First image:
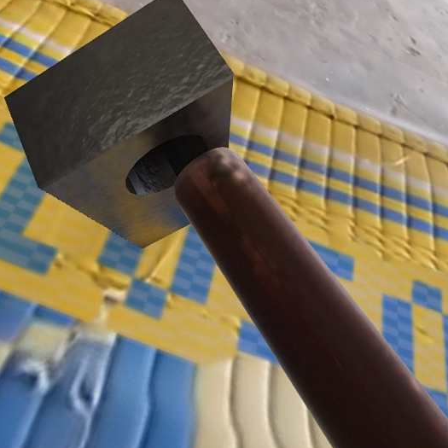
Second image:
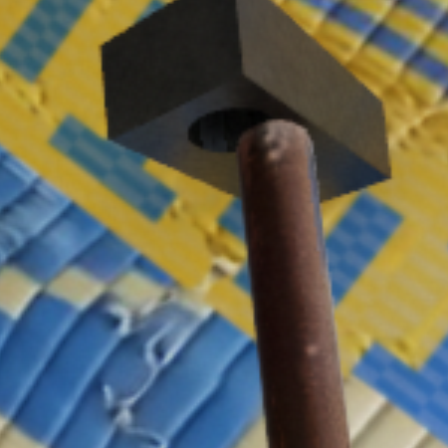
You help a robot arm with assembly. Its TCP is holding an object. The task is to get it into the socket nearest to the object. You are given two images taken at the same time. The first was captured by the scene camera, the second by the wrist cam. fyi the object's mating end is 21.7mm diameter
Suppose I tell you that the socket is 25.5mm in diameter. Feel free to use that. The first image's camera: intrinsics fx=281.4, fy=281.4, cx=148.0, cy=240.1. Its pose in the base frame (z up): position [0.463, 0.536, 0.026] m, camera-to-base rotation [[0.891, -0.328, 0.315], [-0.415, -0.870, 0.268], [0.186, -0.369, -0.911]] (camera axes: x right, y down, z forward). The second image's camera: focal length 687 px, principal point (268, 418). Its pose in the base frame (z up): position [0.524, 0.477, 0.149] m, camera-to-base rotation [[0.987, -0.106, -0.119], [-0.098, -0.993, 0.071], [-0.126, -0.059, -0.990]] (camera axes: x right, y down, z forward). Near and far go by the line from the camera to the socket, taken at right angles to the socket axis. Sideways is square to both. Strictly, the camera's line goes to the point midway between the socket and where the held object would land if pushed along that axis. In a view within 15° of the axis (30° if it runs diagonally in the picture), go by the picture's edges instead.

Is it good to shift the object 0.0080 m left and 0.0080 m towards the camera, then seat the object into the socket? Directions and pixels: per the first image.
No. Tilt the object's back end 4.2° left and 4.3° away from the camera, pivoting on its leading end. Then make that move, and slide it straight in.
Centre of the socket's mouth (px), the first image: (167, 168)
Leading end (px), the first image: (202, 173)
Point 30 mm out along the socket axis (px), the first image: (218, 263)
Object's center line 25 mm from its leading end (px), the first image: (251, 242)
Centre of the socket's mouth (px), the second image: (232, 131)
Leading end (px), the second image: (273, 141)
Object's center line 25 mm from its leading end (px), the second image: (282, 222)
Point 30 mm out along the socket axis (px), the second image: (242, 234)
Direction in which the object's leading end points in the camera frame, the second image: [-0.11, -0.98, 0.18]
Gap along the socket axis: 0.0035 m
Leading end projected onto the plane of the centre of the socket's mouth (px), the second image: (271, 129)
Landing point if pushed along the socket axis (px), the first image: (197, 163)
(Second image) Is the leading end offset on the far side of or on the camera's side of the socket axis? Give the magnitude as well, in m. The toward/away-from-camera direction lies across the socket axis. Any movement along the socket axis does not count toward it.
0.0012 m to the far side
